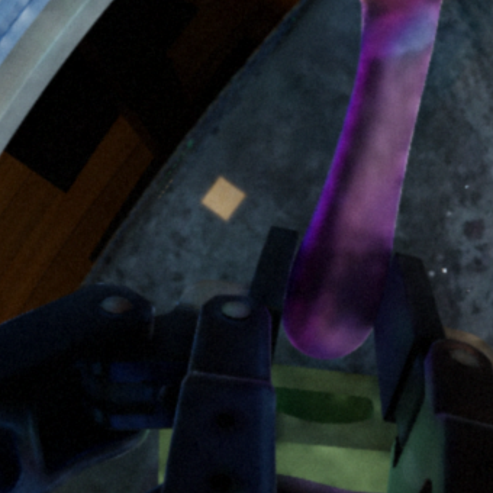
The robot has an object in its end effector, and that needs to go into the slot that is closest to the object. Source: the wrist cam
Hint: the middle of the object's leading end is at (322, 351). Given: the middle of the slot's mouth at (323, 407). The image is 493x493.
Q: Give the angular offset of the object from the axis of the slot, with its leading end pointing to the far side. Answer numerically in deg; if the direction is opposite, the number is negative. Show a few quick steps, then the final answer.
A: If it were straight, the object would be seen about 56° from end-on
It's seen about 46° from end-on
Its tail end leans 56 - 46 = 10° to the near side, so its leading end points to the far side
Final answer: 10

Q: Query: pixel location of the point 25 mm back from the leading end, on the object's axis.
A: (340, 275)

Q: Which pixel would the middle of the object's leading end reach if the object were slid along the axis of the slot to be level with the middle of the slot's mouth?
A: (309, 400)
